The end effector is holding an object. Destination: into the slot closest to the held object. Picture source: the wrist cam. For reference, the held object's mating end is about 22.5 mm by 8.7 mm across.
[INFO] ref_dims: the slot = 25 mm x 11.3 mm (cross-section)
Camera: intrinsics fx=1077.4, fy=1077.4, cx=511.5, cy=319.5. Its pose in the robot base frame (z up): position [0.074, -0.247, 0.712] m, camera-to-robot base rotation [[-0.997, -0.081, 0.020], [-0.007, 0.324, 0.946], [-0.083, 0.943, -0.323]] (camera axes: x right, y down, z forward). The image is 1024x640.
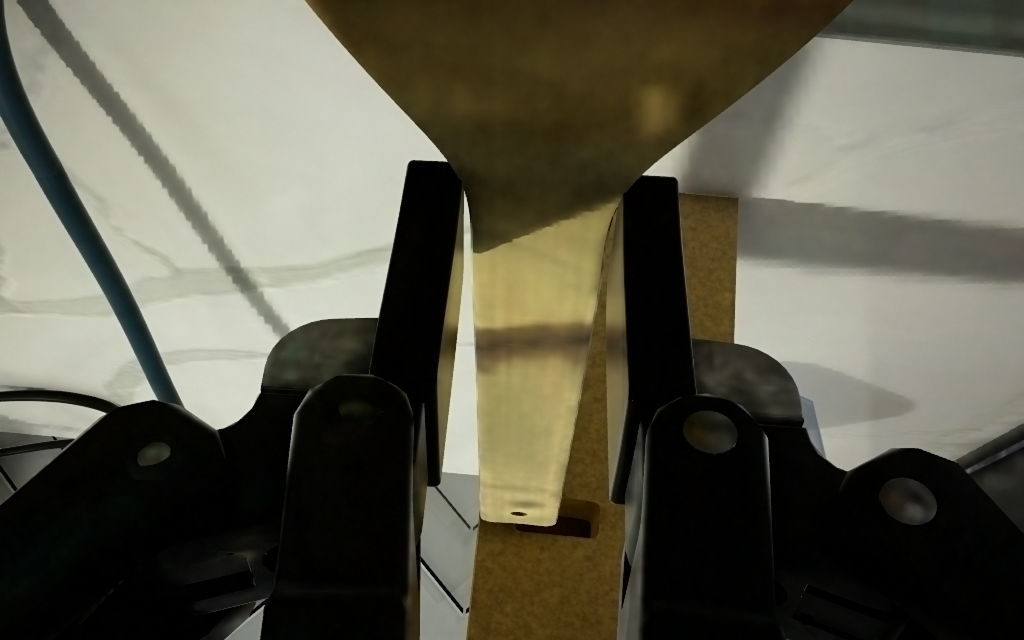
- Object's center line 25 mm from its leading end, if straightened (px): (520, 497)

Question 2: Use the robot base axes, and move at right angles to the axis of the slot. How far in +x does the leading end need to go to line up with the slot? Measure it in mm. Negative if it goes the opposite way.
-11.7

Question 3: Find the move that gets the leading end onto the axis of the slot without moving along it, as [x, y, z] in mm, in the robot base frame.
[-11.7, 0.0, 0.0]
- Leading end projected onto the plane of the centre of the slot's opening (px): (518, 512)

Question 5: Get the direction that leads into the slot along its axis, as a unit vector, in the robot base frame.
[0.00, 1.00, 0.00]

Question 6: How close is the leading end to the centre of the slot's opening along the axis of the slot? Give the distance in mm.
Can't tell exactly from nearly end-on: about 0 to 24 mm. A side view would help.
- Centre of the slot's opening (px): (557, 515)
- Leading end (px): (518, 511)
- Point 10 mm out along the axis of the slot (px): (559, 510)

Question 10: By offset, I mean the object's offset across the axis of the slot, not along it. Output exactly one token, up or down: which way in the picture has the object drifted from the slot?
up

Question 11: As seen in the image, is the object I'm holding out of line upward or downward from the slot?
upward

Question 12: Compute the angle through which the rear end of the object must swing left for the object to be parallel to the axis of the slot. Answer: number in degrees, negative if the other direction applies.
0
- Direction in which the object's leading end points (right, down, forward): [-0.01, 0.40, 0.92]

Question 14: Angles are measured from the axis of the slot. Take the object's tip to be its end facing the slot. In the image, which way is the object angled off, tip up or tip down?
Tip down
